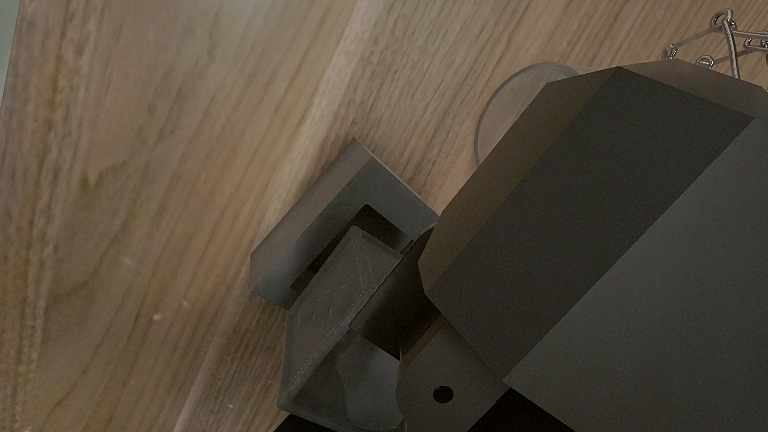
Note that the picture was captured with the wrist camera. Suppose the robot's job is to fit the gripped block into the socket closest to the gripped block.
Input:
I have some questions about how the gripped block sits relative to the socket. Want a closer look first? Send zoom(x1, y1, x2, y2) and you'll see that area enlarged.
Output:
zoom(210, 82, 560, 432)
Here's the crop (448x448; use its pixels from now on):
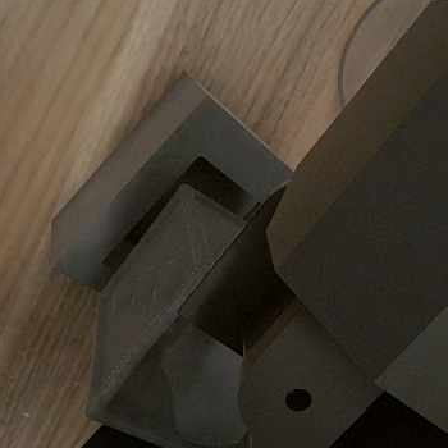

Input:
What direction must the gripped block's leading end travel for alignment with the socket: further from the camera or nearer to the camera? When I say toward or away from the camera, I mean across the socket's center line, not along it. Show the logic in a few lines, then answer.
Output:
Leading end at (199, 274), socket at (202, 244)
Gap along the axis ≈ 13.4 mm
Pushed straight in, it lands at (191, 253)
Its miss has a component of 3.8 px further from the camera
Scale that way ≈ 1.98 px/mm
Offset = 3.8 / 1.98 = 1.9 mm
Final answer: nearer

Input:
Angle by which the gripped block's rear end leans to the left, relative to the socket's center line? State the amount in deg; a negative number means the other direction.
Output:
5

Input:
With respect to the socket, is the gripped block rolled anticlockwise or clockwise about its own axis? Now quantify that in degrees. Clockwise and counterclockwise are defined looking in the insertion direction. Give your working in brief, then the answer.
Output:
Across its leading end, its midline runs from (158, 326) to (243, 219)
Matched to the socket, that would run from (152, 323) to (249, 223)
So it's rolled about 6° anticlockwise
Final answer: anticlockwise, 6°

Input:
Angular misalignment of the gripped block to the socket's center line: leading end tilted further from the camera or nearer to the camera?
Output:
further
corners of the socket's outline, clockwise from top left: (200, 154), (292, 228), (203, 319), (100, 263)
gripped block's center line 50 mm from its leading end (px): (223, 372)
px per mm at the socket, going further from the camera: 2.0
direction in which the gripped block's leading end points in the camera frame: [-0.18, -0.35, 0.92]
